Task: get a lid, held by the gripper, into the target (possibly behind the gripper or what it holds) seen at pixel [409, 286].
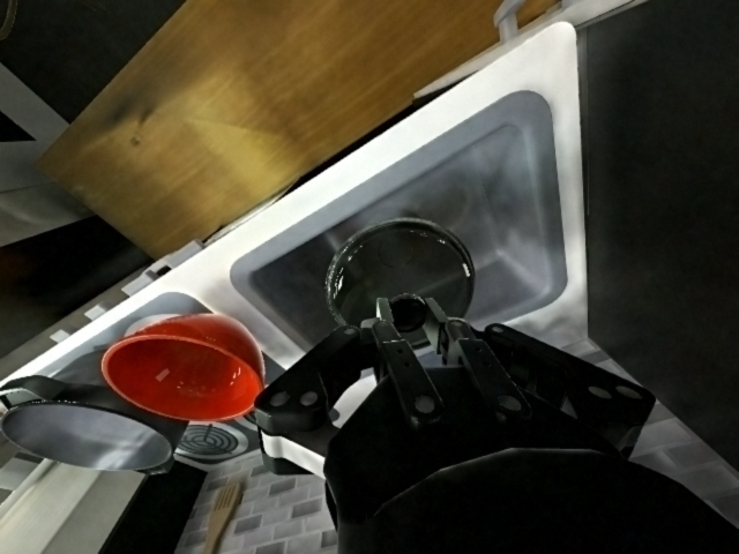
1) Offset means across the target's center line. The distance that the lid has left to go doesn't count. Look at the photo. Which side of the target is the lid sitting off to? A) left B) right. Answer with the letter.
A

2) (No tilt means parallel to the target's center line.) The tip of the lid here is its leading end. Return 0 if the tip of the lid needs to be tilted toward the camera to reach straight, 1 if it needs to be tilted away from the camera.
0

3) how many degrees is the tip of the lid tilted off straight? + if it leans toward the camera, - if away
-7°

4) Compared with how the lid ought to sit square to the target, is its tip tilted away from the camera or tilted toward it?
Away from the camera

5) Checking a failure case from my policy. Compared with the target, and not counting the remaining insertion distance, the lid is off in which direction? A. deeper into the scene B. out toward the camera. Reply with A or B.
B
